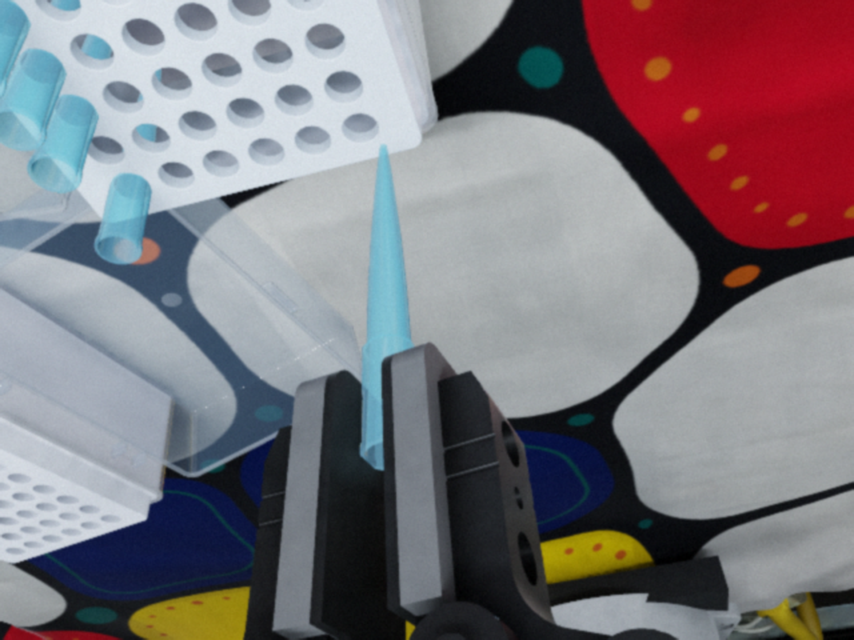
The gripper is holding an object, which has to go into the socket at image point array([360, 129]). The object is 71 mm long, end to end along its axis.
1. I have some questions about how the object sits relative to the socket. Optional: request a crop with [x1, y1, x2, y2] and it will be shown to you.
[260, 10, 480, 230]
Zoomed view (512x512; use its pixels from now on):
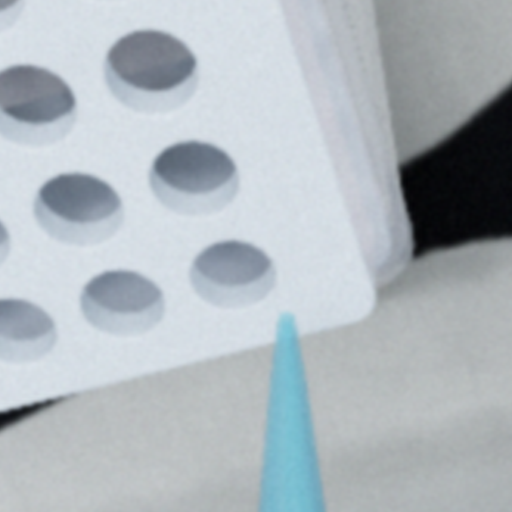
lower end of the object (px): [286, 319]
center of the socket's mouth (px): [233, 277]
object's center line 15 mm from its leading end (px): [289, 434]
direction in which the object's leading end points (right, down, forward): [-0.05, -0.77, 0.64]
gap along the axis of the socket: 8.6 mm
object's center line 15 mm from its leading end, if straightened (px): [292, 438]
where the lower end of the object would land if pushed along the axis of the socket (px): [283, 257]

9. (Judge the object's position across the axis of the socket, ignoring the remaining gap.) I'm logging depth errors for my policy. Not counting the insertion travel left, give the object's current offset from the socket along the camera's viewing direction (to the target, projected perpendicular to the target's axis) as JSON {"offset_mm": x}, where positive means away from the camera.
{"offset_mm": -2.1}

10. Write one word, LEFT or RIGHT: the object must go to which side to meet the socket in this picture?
LEFT
